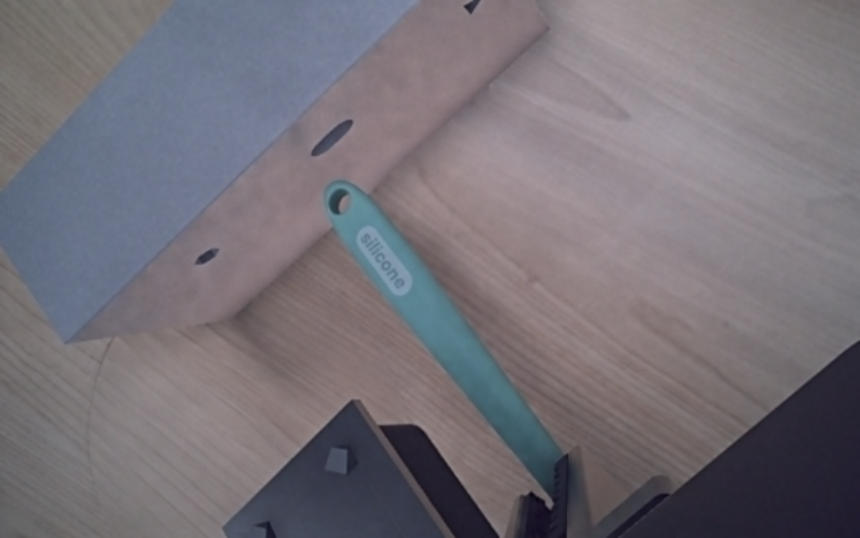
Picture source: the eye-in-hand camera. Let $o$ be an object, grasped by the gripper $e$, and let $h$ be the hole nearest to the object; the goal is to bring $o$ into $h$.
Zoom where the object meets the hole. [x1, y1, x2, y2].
[160, 50, 470, 360]
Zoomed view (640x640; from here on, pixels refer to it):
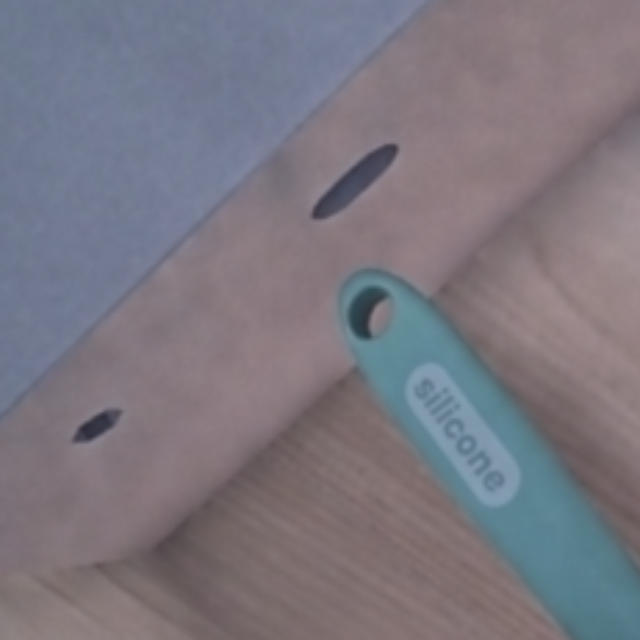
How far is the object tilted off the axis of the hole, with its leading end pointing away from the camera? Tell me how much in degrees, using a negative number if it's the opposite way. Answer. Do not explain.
+15
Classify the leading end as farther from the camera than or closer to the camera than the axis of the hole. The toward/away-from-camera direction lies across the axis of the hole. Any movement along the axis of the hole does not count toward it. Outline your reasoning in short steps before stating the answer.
Leading end at (352, 280), hole at (355, 182)
Gap along the axis ≈ 9.5 mm
Pushed straight in, it lands at (314, 229)
Its miss has a component of 12.9 px farther from the camera
Scale that way ≈ 2.68 px/mm
Offset = 12.9 / 2.68 = 4.8 mm
Answer: Farther
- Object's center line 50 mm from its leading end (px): (550, 533)
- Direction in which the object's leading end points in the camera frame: [-0.57, -0.70, 0.43]
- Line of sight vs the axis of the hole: 68°
